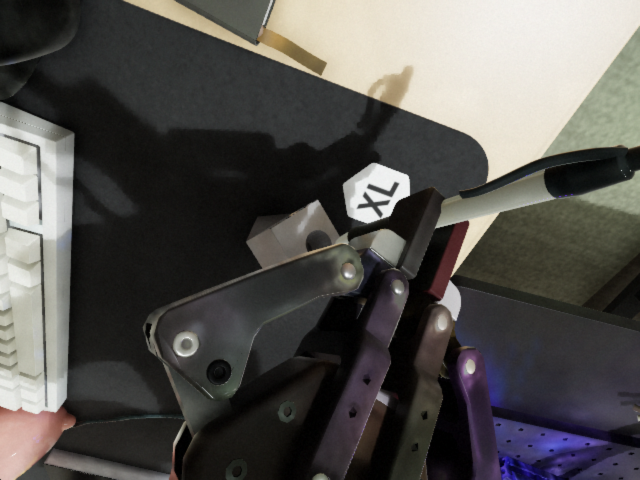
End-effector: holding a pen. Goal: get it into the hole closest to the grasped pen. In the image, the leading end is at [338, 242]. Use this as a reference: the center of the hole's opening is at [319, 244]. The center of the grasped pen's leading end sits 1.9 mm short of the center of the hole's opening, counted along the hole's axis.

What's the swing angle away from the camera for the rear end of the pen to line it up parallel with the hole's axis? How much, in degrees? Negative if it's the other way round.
1
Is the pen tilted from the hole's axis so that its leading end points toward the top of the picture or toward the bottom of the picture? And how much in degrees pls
Up, 1 degree
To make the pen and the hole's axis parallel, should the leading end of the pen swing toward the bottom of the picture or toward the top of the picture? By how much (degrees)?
Down, 1 degree
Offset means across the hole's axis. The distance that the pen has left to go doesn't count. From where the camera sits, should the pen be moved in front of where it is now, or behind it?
in front
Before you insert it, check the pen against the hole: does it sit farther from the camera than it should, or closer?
Farther
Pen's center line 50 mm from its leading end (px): [398, 225]
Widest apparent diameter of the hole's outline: 30 px
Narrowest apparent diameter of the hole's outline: 26 px
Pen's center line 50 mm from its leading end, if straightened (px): [399, 222]
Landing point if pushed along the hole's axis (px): [336, 243]
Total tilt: 2 degrees
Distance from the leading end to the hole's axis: 11.4 mm
